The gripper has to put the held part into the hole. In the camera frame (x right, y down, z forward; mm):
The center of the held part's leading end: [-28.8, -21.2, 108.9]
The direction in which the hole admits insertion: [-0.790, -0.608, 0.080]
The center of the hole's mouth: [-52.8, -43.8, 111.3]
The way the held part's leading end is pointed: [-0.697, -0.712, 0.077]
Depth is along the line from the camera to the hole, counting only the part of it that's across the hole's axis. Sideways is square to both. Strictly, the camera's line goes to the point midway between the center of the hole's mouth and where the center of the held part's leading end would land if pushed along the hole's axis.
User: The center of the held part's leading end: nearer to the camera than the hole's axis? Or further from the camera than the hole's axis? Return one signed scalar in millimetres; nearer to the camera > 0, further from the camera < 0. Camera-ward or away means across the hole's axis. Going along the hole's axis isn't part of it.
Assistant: 0
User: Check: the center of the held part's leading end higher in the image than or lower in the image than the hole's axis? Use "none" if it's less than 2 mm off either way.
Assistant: Lower
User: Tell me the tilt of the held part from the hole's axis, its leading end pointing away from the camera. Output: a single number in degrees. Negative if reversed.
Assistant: 0
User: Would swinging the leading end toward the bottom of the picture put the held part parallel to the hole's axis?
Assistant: Yes
